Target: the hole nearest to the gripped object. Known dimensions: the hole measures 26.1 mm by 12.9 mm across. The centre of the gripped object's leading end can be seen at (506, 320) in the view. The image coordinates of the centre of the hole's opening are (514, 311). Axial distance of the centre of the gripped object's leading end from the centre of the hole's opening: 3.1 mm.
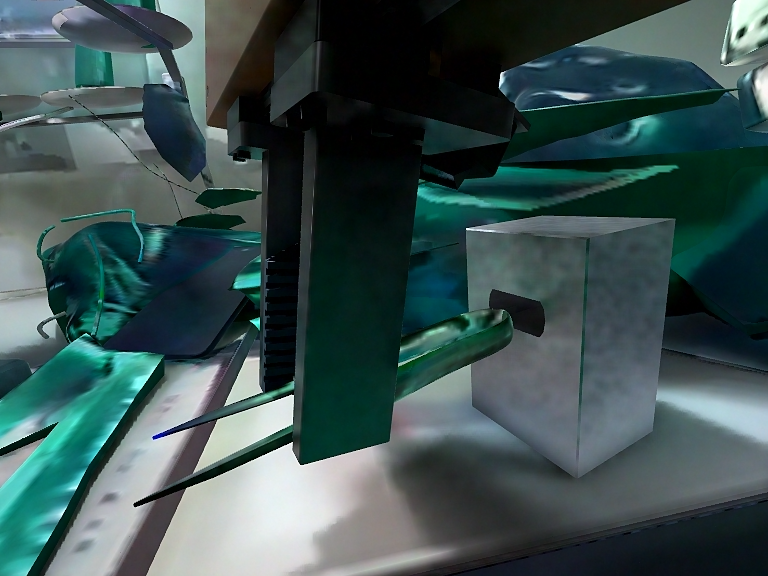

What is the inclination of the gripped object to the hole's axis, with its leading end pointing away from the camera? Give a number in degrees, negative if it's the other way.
-3
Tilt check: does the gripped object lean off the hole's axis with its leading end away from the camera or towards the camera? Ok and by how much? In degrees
Towards, 3°
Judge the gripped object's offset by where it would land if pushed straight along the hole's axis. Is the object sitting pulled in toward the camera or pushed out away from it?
Pushed out away from the camera, 1.8 mm.
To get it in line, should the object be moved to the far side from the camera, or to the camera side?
To the camera side, 1.8 mm.
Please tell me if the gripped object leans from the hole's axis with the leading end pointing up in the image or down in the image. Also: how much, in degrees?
Up, 4°
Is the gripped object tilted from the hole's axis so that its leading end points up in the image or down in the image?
Up
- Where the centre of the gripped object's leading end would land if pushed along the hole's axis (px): (513, 318)
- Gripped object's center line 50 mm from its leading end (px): (383, 371)
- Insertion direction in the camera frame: [0.88, -0.20, 0.43]
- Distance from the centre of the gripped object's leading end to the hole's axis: 2.8 mm
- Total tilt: 5°
